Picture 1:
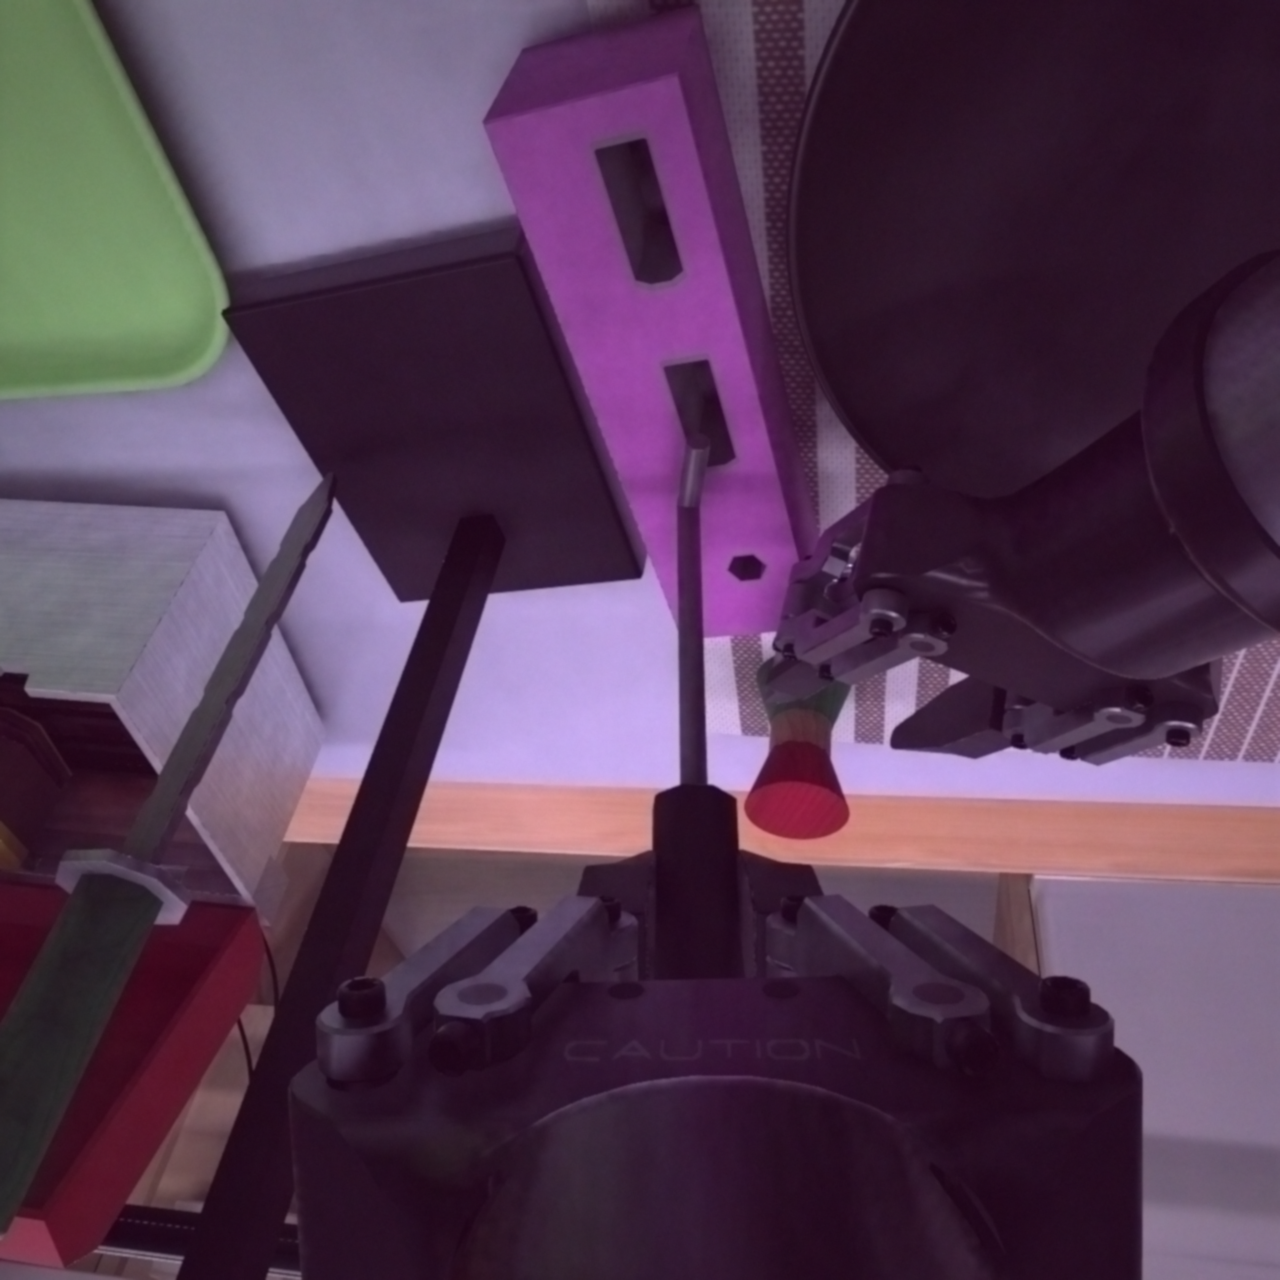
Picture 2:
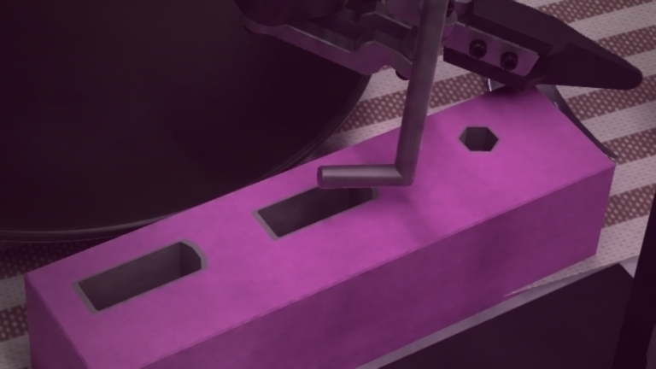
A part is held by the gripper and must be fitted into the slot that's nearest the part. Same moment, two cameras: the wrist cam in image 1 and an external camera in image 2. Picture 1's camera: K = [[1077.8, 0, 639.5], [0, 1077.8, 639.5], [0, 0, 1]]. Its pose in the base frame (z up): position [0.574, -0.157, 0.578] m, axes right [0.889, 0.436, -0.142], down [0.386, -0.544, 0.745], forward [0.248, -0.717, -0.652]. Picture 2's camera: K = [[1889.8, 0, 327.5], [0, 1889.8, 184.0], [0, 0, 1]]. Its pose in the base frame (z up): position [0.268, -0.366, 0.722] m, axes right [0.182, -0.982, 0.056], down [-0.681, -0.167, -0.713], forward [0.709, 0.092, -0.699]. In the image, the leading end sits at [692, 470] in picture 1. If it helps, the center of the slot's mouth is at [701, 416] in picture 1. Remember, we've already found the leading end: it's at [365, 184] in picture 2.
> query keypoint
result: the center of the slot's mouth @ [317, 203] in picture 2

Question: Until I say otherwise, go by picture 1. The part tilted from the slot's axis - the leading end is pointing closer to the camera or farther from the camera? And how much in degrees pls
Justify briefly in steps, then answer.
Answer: If it were straight, the part would be seen about 40° from end-on
It's seen about 46° from end-on
Its tail end leans 46 - 40 = 6° farther from the camera, so its leading end points closer to the camera
So: Closer, 6°
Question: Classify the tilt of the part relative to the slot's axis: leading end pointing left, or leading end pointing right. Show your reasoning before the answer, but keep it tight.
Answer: Leading end at [692, 470]
50 mm back along its center line: [695, 625]
If it were straight, that would be at [668, 609]
The difference has a component of 30.1 px right
At about 4.3 px/mm, that's 30.1 / 4.3 = 7.0 mm
Its tail end leans asin(7.0 / 50) = 8° that way, so its leading end points left
So: Left
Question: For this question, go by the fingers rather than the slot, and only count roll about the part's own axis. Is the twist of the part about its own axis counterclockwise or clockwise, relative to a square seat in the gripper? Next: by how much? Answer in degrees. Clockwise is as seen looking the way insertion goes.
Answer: Clockwise, 6°
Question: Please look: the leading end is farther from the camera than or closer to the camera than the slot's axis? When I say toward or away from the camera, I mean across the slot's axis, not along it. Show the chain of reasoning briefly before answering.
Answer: Picture 1: leading end at [692, 470], slot at [701, 416]
Picture 2: leading end at [365, 184], slot at [317, 203]
Let g be the gap along the axis, d the offset away from picture 1's camera, and s the offset to the right in picture 1
s ≈ 0.0 mm
In picture 1 it looks 13.9 mm out along the axis: 0.61 g + 0.8 d = 13.9
In picture 2 it looks 12.7 mm across the axis (right is positive): 0.97 d - 0.22 s = 12.7
Solving: g = 5.6 mm, d = 13.1 mm
So: Farther
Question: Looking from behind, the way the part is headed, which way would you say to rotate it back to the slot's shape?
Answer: Counterclockwise.
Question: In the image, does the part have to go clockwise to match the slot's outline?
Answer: No.
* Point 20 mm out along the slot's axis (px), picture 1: [692, 466]
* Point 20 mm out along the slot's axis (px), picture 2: [321, 151]
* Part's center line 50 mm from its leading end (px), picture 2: [391, 29]
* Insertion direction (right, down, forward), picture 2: [-0.06, 0.71, 0.70]
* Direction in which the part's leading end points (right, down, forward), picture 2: [-0.13, 0.81, 0.58]
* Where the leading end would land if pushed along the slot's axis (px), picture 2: [364, 199]
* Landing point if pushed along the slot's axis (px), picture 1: [694, 455]
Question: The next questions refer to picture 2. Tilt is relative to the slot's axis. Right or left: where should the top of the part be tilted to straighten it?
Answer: left
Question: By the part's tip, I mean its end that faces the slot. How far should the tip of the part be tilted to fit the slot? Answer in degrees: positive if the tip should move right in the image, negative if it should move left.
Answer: +3°
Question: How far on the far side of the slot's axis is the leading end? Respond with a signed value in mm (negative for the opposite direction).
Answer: 3.1
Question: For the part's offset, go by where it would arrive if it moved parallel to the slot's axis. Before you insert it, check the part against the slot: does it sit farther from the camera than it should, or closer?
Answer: Farther
